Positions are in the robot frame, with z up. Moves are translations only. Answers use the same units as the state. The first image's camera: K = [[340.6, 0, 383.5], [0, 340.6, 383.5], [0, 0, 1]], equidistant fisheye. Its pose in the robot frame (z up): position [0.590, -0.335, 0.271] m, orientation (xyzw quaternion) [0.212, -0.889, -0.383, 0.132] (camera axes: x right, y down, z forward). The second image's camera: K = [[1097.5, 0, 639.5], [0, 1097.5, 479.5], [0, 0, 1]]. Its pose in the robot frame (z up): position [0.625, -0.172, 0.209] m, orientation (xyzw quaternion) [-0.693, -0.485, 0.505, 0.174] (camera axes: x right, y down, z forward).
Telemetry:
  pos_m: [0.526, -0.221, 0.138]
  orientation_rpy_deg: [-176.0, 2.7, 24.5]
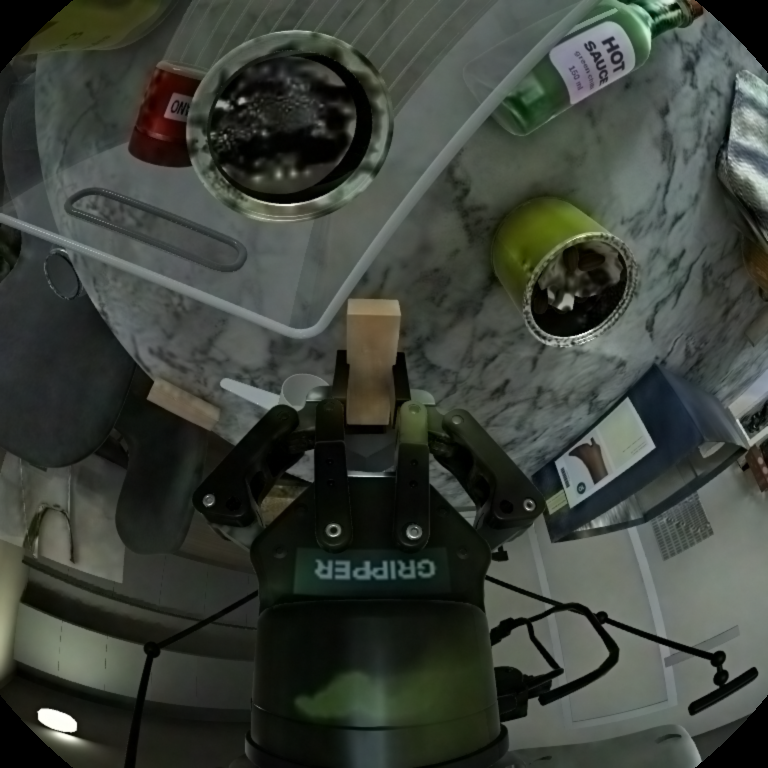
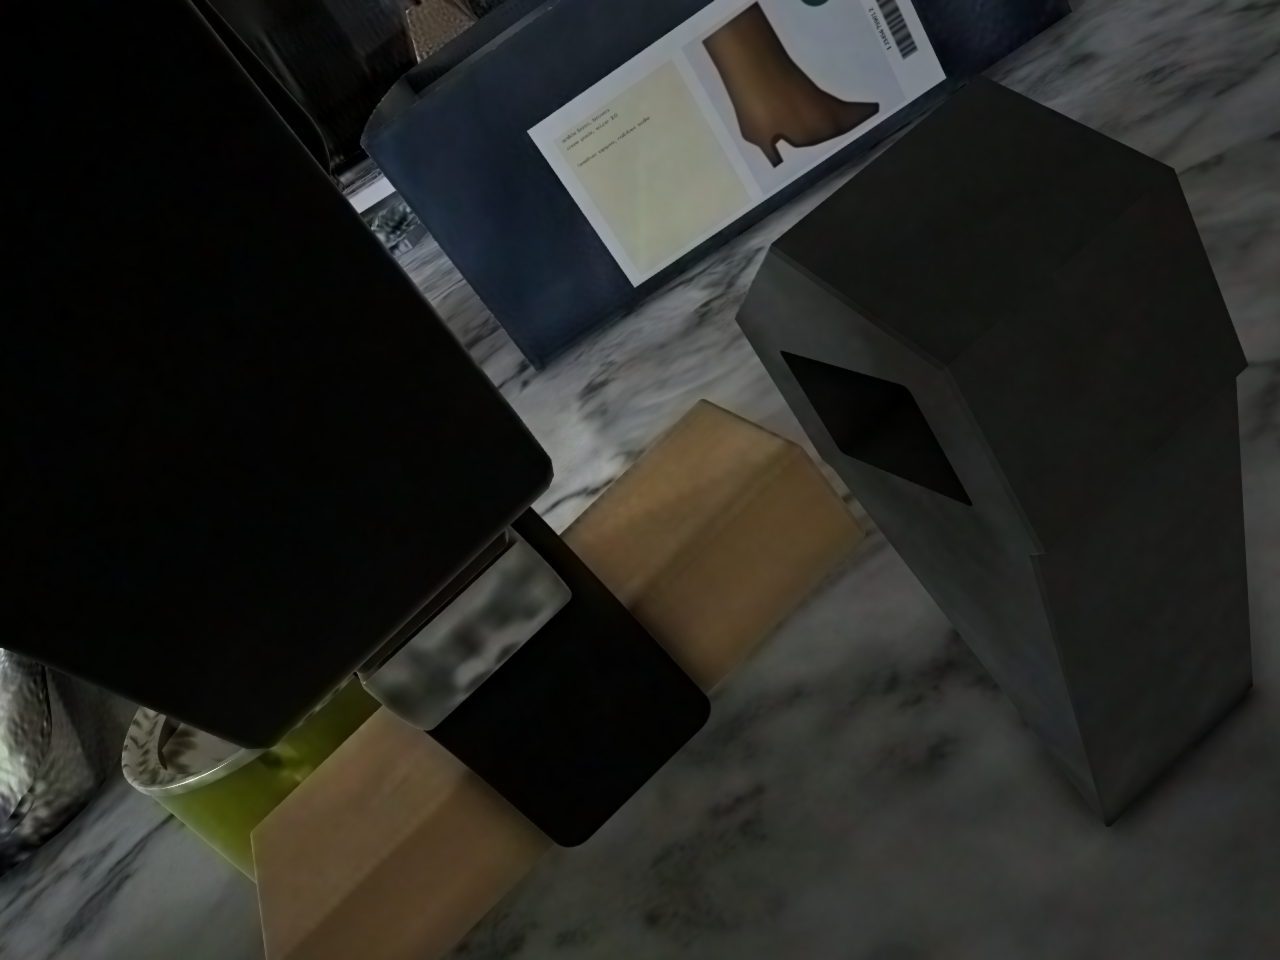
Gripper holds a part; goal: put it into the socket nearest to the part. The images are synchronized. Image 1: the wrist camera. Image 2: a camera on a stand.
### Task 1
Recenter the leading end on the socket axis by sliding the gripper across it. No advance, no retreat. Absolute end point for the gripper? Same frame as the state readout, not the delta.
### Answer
[0.528, -0.220, 0.135]

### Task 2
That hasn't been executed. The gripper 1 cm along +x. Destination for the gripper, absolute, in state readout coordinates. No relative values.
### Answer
[0.536, -0.221, 0.138]
